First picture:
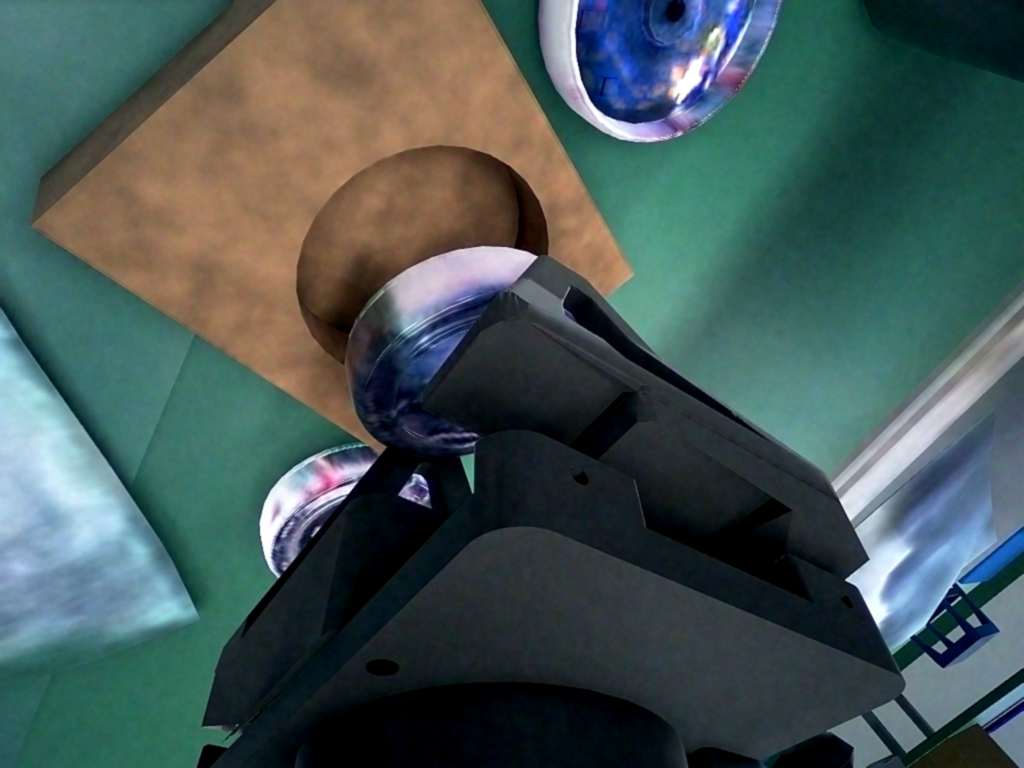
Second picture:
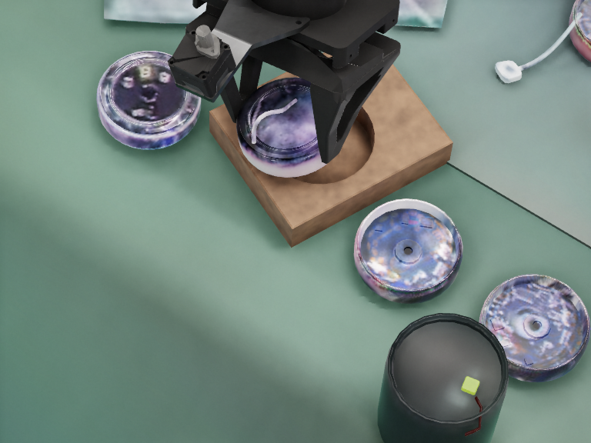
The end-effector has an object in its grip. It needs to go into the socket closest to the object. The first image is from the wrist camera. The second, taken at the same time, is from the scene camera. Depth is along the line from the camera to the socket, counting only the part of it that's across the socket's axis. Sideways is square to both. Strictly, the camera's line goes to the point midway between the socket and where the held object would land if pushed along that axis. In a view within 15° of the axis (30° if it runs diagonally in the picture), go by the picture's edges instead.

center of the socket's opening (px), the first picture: [431, 276]
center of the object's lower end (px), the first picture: [464, 339]
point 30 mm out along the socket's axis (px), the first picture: [474, 342]
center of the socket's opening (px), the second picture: [319, 135]
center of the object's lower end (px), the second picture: [292, 135]
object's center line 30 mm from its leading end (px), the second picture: [285, 105]
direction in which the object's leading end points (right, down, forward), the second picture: [0.13, 0.55, 0.82]
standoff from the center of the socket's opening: 8 mm
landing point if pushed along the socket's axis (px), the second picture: [292, 142]
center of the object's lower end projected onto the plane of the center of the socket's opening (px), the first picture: [453, 322]
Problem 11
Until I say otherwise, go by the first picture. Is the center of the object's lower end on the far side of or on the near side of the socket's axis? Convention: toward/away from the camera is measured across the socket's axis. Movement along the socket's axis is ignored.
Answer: far side
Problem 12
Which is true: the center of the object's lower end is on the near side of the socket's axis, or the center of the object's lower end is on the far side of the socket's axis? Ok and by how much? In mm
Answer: far side, 17 mm
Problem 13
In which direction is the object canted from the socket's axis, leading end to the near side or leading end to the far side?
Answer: near side
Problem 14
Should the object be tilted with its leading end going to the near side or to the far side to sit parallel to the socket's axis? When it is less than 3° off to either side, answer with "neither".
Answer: far side
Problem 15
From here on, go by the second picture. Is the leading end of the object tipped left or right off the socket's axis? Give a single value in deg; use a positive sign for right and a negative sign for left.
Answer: 10
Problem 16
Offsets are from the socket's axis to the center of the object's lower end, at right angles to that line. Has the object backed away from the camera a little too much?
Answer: No
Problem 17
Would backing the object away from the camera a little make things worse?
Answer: No
